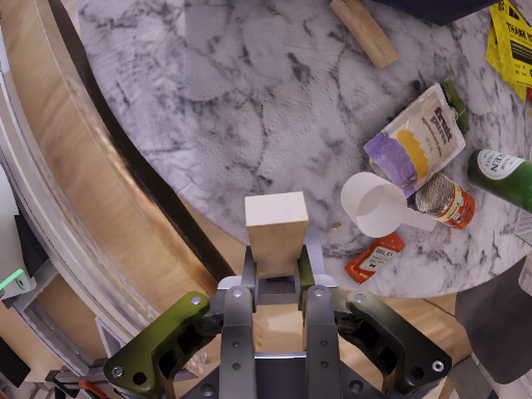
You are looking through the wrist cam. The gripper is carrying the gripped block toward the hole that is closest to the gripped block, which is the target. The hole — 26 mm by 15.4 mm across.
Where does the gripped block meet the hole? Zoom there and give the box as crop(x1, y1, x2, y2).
crop(200, 130, 370, 300)
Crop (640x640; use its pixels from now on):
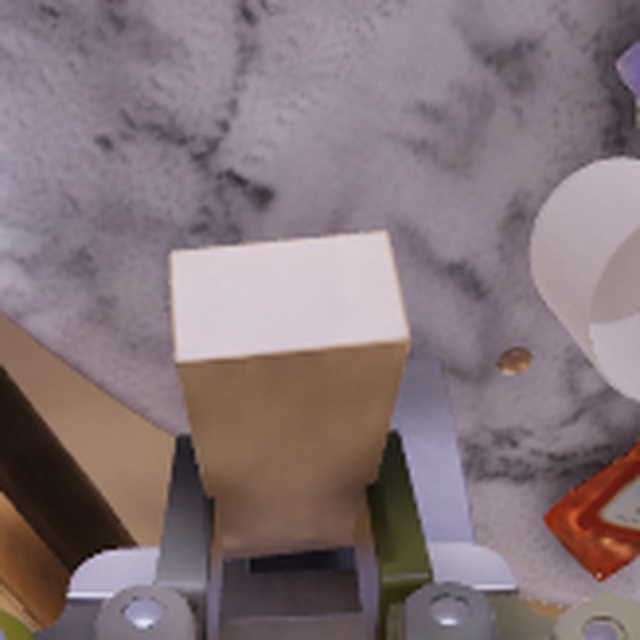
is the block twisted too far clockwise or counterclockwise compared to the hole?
counterclockwise
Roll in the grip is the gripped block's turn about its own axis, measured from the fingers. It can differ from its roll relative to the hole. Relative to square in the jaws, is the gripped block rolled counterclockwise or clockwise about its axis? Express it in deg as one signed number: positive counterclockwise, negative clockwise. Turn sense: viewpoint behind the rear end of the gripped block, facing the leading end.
5
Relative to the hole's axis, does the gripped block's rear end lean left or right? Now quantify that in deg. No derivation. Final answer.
right, 1°
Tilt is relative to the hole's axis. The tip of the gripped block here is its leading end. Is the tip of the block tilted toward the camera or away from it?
away
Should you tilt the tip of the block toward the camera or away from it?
toward
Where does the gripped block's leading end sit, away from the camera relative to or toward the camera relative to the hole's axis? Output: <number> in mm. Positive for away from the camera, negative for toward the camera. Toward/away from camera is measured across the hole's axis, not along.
1.9
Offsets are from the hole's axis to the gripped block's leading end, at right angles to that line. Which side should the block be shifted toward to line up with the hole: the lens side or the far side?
the lens side
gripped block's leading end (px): (286, 515)
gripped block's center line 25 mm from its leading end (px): (286, 465)
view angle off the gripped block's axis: 19°
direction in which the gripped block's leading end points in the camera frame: [0.04, 0.57, 0.82]
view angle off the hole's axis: 30°
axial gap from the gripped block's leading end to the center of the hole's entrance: 3.2 mm
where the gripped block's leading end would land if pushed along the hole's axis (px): (286, 524)
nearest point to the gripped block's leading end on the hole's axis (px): (316, 524)
